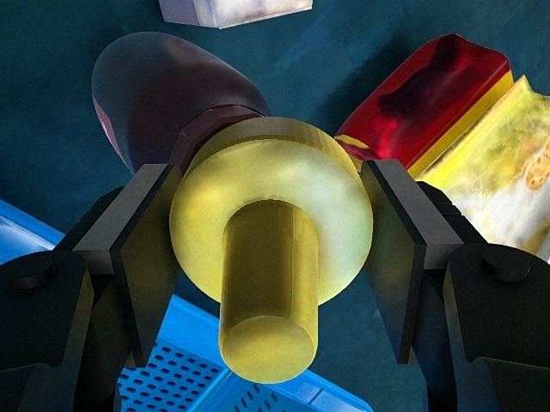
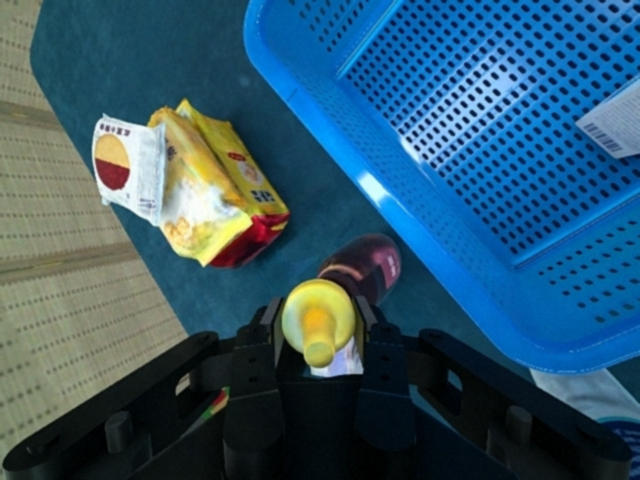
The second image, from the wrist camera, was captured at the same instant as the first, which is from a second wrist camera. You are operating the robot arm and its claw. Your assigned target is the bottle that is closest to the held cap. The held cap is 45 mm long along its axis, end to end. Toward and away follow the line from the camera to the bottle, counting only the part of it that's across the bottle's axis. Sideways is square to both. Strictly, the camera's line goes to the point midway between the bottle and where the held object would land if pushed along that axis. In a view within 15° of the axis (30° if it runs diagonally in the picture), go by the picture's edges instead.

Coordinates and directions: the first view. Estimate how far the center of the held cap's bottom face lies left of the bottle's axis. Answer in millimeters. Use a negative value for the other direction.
-0.3
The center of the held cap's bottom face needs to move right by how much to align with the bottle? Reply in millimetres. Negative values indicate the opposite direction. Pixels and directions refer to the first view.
-0.3
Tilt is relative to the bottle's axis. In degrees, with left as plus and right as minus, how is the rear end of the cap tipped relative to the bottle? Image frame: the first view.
+25.5°
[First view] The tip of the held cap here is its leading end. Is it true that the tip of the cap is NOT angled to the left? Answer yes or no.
yes
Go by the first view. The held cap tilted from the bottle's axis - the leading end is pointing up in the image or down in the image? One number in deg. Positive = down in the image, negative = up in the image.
-1.0
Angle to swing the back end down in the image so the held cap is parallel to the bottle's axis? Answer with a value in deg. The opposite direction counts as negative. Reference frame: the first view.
-1.0
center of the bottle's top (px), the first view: (242, 178)
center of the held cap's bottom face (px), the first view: (272, 204)
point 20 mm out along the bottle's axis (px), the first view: (275, 208)
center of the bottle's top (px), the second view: (330, 301)
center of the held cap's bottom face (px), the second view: (318, 311)
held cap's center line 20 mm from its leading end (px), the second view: (318, 327)
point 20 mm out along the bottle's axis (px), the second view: (317, 313)
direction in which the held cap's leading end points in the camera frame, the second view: [-0.01, -0.14, 0.99]
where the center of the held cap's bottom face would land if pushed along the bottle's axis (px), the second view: (330, 301)
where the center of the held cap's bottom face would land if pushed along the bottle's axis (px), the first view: (243, 178)
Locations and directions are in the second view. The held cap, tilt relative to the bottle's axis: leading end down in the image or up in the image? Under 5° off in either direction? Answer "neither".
up
